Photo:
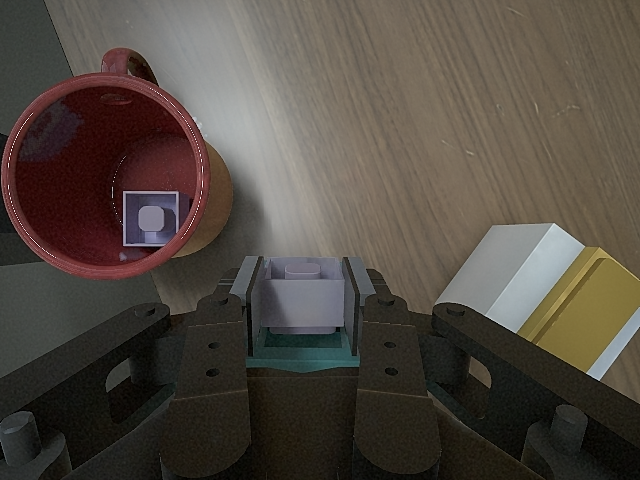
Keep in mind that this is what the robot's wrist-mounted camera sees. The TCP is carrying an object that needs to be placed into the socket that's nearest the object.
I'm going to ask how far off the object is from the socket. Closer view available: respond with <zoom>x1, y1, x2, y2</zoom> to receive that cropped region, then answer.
<zoom>190, 240, 380, 430</zoom>
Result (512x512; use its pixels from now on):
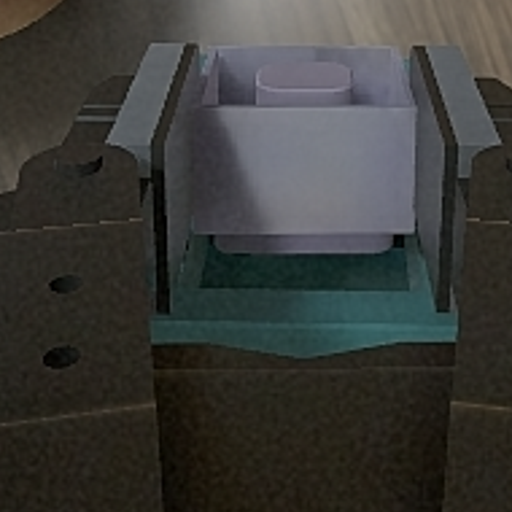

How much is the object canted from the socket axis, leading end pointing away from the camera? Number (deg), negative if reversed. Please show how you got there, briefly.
If it were straight, the object would be seen about 60° from end-on
It's seen about 65° from end-on
Its tail end leans 65 - 60 = 5° away from the camera, so its leading end points towards the camera
So: -5

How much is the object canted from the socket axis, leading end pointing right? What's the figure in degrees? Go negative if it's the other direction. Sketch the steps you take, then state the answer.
Leading end at (304, 216)
20 mm back along its center line: (304, 97)
If it were straight, that would be at (306, 100)
The difference has a component of 1.2 px left
At about 6.48 px/mm, that's 1.2 / 6.48 = 0.2 mm
Its tail end leans asin(0.2 / 20) = 1° that way, so its leading end points right
So: +1

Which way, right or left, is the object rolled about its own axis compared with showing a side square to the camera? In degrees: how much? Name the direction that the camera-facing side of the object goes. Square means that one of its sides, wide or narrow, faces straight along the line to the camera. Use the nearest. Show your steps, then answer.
Across its leading end, its midline runs from (220, 216) to (387, 216)
Square to the camera, that would run from (220, 216) to (387, 216)
So it's rolled about 0°
So: 0°

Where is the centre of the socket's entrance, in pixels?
(305, 226)

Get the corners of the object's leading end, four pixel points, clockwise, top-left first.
(226, 183), (381, 182), (394, 254), (213, 256)

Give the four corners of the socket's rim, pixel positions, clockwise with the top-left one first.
(207, 173), (408, 177), (424, 292), (177, 287)

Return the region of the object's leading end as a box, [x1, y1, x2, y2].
[213, 182, 394, 256]

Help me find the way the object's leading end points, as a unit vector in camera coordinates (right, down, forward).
[-0.02, 0.97, 0.23]

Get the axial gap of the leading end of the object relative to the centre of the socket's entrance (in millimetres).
2.0 mm

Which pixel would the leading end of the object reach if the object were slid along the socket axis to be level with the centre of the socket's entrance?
(304, 227)

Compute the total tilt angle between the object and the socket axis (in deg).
5°
